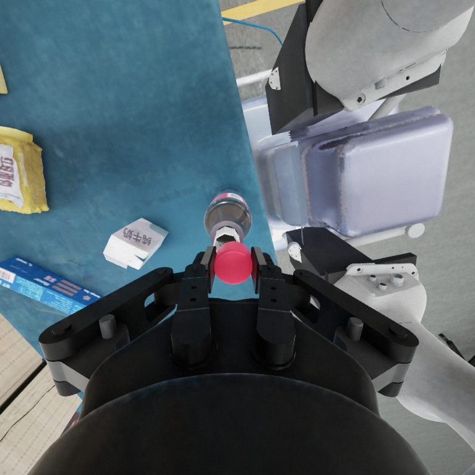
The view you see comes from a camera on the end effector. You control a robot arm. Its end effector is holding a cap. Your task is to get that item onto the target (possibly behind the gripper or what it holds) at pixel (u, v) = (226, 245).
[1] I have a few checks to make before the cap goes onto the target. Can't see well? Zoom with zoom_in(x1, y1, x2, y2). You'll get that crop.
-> zoom_in(190, 190, 290, 290)
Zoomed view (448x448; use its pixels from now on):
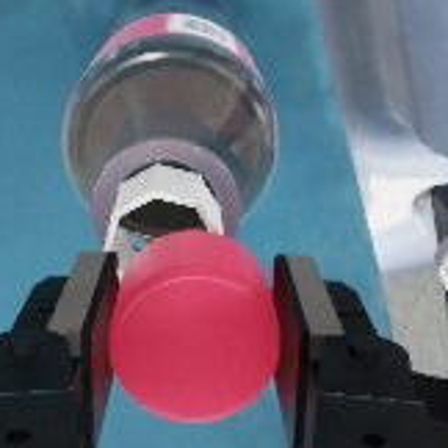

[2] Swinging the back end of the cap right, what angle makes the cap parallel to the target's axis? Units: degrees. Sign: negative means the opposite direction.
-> 0

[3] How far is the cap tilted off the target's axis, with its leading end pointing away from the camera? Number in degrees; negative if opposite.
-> 4

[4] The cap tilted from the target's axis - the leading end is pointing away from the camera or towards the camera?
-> Away

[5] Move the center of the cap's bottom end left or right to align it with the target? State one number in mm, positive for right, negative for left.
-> -6.7

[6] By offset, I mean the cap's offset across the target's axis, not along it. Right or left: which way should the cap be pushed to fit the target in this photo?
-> It should be pushed to the left.

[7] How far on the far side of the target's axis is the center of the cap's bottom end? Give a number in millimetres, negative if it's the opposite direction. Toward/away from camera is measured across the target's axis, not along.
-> 6.6

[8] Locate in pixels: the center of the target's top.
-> [162, 247]

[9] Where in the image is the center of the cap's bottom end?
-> [194, 303]

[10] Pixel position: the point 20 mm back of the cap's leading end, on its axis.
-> [194, 349]

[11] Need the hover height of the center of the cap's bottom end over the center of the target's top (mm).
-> 11.6 mm

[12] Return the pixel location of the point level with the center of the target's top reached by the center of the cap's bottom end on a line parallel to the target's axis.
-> [194, 278]
